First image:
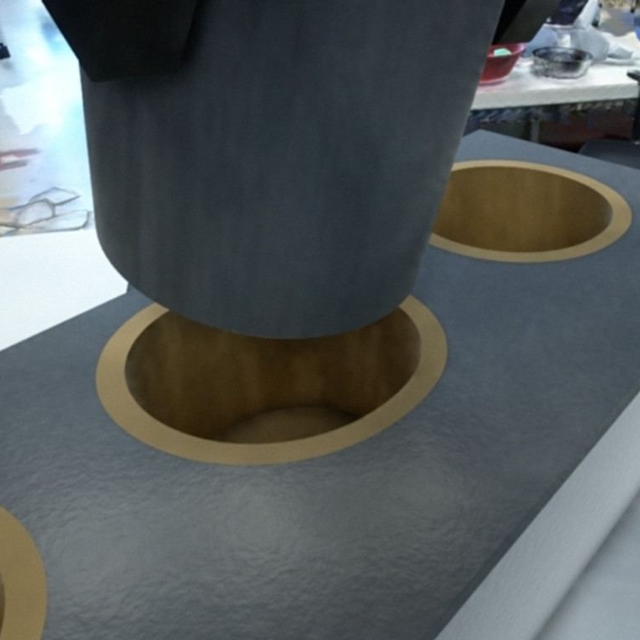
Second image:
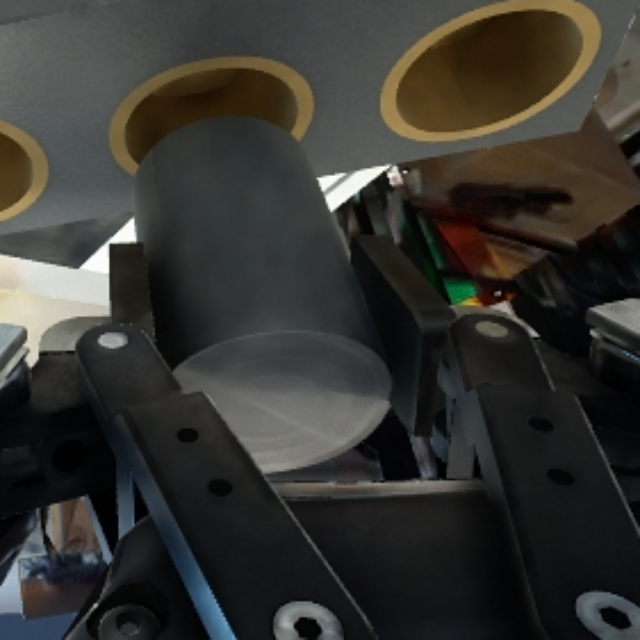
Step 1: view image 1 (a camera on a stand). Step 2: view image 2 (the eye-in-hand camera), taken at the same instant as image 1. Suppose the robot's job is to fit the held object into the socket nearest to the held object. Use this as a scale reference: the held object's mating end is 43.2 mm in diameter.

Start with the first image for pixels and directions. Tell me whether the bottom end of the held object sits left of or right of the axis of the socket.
Right
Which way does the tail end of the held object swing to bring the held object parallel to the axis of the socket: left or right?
Left
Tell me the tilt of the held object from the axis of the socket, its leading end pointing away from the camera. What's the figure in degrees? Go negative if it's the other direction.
11
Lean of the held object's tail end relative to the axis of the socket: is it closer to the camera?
Yes
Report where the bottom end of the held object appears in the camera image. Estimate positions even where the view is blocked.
[267, 235]
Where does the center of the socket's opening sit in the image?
[277, 346]
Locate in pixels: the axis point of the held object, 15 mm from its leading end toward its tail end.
[278, 136]
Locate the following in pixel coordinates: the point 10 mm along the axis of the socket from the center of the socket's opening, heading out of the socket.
[268, 289]
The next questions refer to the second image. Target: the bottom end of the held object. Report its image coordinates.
[221, 186]
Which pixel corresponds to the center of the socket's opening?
[210, 128]
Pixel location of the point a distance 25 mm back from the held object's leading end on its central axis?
[238, 261]
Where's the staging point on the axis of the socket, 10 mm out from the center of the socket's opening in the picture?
[218, 159]
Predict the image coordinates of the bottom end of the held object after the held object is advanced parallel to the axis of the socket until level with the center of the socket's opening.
[207, 127]
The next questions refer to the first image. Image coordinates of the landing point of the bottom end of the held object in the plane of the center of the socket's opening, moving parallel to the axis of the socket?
[283, 345]
